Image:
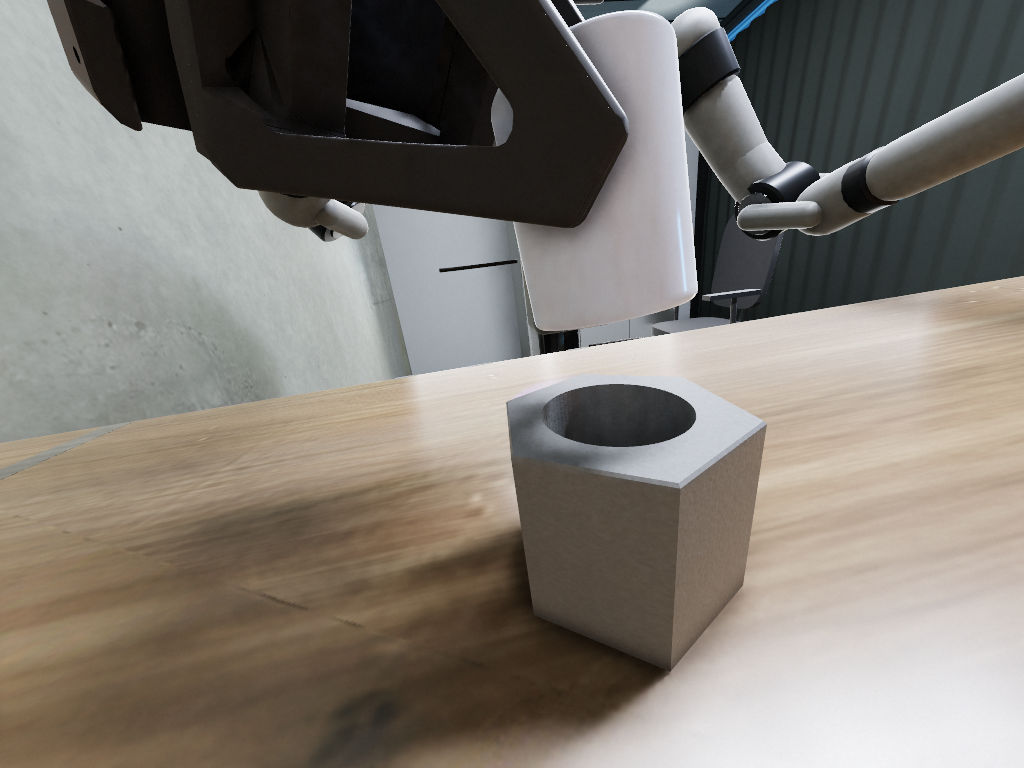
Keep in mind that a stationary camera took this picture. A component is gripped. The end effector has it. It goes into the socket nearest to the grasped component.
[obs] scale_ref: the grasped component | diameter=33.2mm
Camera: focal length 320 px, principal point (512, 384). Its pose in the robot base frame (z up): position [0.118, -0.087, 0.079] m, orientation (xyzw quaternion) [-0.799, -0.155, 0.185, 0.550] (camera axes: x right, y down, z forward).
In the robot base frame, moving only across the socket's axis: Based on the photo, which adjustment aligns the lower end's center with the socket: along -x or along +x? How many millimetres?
0.1 mm -x
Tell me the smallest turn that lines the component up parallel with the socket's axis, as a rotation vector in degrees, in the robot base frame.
[1, 7, 0]
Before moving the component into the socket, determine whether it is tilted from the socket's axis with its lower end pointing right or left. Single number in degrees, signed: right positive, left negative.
7
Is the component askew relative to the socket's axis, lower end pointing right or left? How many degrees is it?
7° right
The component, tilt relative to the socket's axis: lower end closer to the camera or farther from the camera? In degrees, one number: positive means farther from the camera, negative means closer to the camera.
-2
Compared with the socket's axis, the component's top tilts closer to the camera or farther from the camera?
farther
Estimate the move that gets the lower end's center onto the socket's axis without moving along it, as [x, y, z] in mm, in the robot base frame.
[-0.1, 0.2, 0.0]
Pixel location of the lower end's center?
(611, 313)
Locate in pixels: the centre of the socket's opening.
(613, 409)
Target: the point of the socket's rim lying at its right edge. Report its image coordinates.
(694, 409)
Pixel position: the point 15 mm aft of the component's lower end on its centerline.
(599, 242)
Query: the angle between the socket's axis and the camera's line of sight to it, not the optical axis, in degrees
65
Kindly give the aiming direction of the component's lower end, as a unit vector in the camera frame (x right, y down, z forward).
[0.23, 0.94, 0.25]
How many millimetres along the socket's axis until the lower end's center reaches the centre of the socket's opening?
23.0 mm
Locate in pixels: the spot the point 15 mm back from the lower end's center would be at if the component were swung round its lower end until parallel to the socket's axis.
(609, 239)
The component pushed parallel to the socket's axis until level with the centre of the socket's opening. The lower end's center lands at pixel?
(613, 409)
